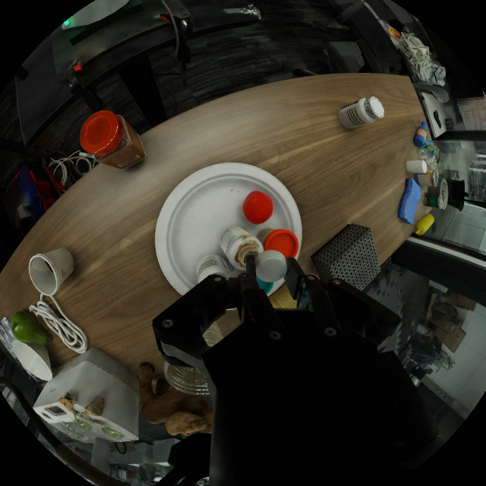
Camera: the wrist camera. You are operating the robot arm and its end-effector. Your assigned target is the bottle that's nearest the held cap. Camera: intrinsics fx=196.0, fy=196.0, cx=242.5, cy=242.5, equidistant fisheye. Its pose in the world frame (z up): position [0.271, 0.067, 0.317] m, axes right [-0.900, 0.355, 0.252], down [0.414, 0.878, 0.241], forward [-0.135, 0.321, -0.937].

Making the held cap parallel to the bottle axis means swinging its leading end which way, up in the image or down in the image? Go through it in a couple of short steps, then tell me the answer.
Leading end at (270, 262)
10 mm back along its center line: (271, 270)
If it were straight, that would be at (274, 266)
The difference has a component of 3.5 px down in the image
At about 1.13 px/mm, that's 3.5 / 1.13 = 3.1 mm
Its back end leans asin(3.1 / 10) = 18° that way, so its leading end points up in the image
So: Down

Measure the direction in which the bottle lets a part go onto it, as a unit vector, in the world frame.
[0.00, 0.00, -1.00]

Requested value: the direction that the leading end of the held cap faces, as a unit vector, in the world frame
[-0.36, -0.20, -0.91]

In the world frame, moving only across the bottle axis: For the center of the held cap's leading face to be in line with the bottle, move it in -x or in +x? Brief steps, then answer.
Move right ≈ -4.3 mm, along [-0.93, 0.37, 0.00]
Move down in the image ≈ 9.6 mm, along [0.37, 0.93, 0.00]
x: -4.3 × -0.93 + 9.6 × 0.37 = 7.6 mm
So: +x

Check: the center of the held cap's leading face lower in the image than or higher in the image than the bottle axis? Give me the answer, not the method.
Higher

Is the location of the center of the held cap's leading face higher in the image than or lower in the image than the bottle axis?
Higher

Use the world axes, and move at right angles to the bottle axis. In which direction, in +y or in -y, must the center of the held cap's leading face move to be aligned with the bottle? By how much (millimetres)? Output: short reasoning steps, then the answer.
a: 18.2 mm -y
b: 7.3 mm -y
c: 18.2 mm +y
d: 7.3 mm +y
Move right ≈ -4.3 mm, along [-0.93, 0.37, 0.00]
Move down in the image ≈ 9.6 mm, along [0.37, 0.93, 0.00]
y: -4.3 × 0.37 + 9.6 × 0.93 = 7.3 mm
So: d
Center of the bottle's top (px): (252, 259)
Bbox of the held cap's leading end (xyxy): [254, 249, 285, 274]
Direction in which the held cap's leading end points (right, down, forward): [0.02, -0.54, 0.84]
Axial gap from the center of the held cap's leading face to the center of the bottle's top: 37.1 mm
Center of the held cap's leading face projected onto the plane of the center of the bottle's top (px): (256, 250)
